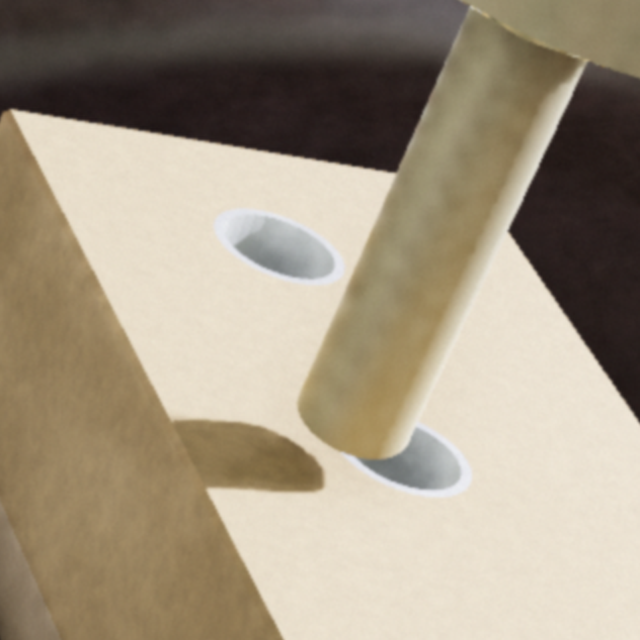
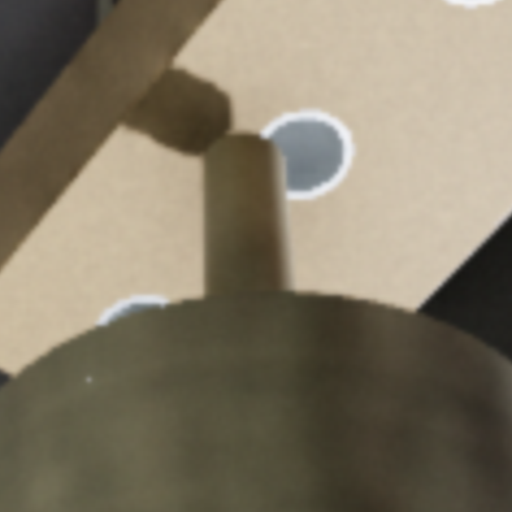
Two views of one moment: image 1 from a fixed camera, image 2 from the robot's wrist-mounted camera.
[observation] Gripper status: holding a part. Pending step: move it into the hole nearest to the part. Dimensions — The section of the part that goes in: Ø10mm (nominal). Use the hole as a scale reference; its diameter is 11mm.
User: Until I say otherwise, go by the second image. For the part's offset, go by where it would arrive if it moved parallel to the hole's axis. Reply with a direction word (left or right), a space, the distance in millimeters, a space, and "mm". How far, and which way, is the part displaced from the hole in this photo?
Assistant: left 7 mm
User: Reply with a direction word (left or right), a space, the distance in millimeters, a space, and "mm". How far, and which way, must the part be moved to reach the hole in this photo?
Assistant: right 7 mm
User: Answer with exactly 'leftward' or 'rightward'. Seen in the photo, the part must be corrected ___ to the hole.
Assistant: rightward
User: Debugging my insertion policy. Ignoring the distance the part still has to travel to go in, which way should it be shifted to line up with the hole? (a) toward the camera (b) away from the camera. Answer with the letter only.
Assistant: b
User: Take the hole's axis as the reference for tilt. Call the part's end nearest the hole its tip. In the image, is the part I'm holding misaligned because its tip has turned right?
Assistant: Yes
